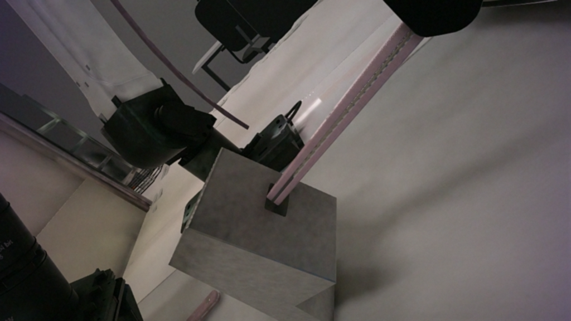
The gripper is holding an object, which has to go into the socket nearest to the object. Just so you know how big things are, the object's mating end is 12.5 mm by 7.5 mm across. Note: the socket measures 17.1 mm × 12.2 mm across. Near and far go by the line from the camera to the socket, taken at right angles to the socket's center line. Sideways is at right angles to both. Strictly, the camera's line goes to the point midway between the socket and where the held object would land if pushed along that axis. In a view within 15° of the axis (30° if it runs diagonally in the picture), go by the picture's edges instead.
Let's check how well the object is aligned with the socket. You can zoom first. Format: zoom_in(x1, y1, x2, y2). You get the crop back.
zoom_in(210, 140, 310, 240)
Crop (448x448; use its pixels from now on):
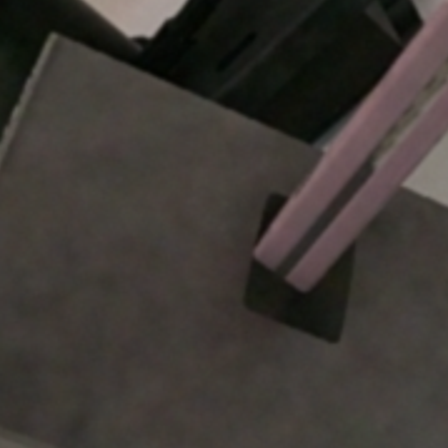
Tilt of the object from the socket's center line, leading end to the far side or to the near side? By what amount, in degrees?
Far side, 1°
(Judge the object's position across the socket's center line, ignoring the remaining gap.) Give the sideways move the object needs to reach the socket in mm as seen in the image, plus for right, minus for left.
+2.0 mm
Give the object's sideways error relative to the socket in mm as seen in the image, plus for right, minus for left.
-2.0 mm
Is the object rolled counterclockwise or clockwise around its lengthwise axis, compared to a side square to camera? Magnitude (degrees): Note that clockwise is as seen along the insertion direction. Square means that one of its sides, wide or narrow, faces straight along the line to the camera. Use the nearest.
Counterclockwise, 6°
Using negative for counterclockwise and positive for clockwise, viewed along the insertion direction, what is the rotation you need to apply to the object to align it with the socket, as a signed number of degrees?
-16°
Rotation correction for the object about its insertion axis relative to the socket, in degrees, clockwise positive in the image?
-16
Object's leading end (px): [289, 254]
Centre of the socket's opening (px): [303, 265]
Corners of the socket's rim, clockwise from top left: [268, 188], [359, 227], [340, 347], [240, 306]
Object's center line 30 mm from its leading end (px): [417, 100]
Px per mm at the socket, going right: 8.8
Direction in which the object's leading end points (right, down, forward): [-0.44, 0.59, 0.68]
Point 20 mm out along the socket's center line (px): [385, 167]
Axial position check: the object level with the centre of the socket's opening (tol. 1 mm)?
Yes
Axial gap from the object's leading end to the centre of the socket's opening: 0.3 mm
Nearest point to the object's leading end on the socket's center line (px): [304, 264]
